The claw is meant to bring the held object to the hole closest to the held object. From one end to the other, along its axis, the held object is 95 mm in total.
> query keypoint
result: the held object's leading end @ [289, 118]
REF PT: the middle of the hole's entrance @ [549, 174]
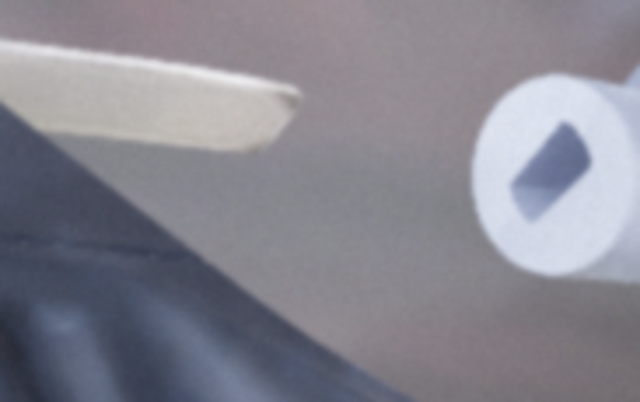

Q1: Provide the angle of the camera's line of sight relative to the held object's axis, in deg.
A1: 46
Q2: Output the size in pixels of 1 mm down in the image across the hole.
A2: 11.9
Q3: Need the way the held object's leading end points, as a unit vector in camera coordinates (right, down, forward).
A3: [0.74, 0.18, 0.65]
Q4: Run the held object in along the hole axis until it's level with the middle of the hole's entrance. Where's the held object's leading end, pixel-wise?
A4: [486, 147]
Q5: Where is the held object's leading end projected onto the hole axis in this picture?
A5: [352, 147]
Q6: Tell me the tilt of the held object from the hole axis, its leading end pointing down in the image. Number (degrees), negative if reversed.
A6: -1
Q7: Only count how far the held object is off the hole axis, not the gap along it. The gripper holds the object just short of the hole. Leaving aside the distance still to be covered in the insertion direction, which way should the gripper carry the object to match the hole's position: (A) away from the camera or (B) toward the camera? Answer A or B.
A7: B
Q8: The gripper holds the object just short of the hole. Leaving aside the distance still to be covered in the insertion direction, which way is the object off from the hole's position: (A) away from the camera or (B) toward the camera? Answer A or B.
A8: A
